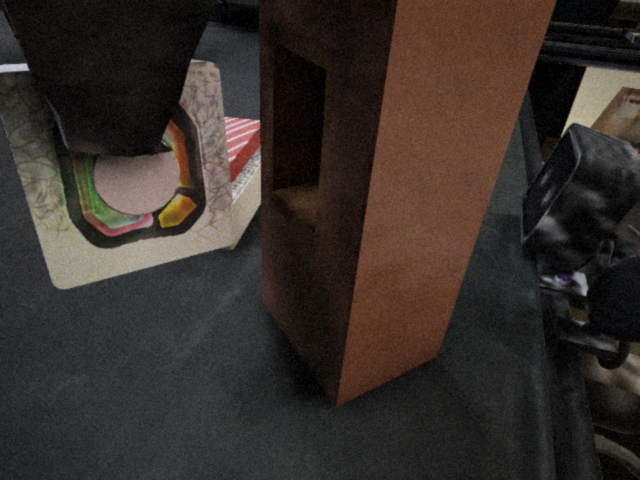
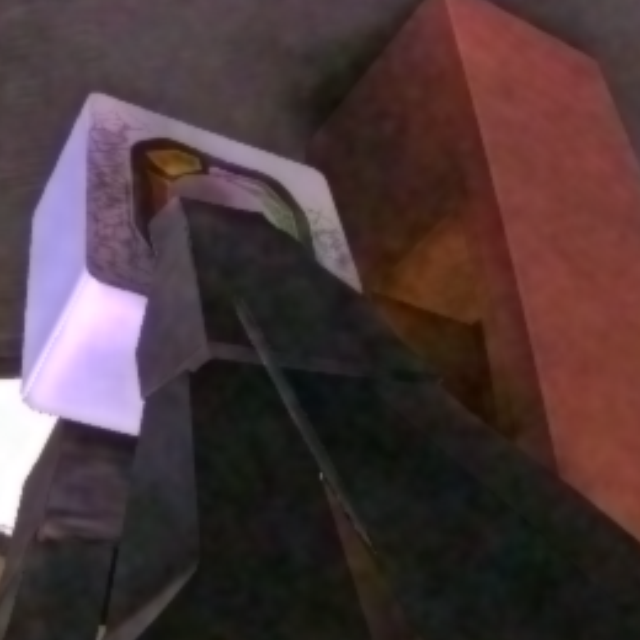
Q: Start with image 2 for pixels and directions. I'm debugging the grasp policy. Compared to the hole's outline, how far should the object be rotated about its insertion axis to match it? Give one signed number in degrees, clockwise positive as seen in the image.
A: 12°

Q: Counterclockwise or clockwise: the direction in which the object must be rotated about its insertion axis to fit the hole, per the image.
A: clockwise

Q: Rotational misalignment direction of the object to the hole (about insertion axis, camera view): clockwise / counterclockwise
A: counterclockwise

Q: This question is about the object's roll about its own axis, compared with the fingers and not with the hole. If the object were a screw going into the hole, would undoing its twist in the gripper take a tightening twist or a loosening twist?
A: It would take a tightening twist of 6 degrees.

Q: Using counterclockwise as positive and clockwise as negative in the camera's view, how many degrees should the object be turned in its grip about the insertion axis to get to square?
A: -6°

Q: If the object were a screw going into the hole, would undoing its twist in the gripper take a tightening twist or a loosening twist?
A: It would take a tightening twist of 6 degrees.

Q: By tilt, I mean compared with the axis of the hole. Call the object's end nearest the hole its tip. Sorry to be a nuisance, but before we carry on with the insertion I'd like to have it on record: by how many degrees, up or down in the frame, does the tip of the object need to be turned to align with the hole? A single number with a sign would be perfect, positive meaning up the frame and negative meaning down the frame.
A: -3°

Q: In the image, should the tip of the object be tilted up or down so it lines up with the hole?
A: down

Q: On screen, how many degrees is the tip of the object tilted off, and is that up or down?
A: 3°, up

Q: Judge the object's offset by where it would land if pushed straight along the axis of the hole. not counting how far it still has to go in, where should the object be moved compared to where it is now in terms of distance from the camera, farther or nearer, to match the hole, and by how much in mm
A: farther, 1.8 mm

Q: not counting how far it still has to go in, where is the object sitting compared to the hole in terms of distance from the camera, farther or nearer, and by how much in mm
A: nearer, 1.8 mm
